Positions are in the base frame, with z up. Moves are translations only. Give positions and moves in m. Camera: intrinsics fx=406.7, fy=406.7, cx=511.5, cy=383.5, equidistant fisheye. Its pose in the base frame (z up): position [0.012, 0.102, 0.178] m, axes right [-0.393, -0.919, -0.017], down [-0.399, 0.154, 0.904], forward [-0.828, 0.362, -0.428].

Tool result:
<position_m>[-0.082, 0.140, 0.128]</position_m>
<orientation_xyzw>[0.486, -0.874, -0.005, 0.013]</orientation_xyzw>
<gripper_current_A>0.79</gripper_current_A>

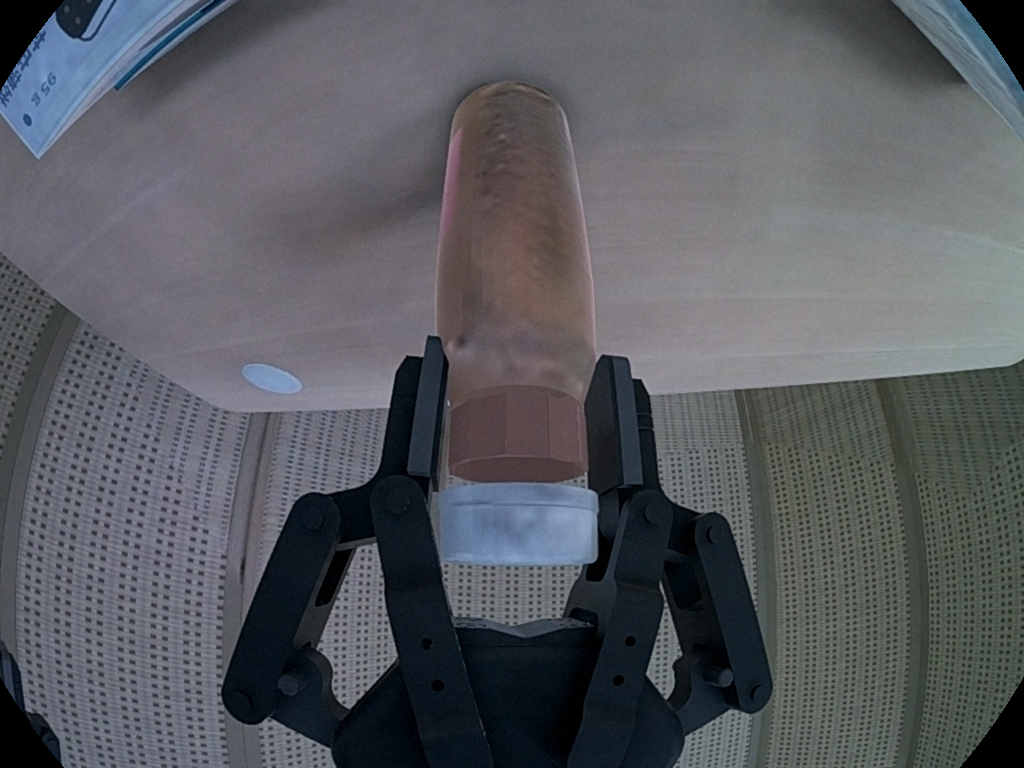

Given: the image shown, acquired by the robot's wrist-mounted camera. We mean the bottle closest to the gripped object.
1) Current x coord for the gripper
-0.082
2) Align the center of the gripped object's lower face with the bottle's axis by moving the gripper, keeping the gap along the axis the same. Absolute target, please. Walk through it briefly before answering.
Now at [-0.082, 0.140, 0.128]
Move by [0.005, -0.002, 0.000]
x: -0.082 + 0.005 = -0.077
y: 0.140 - 0.002 = 0.138
z: 0.128 + 0.000 = 0.128
Final answer: [-0.077, 0.138, 0.128]
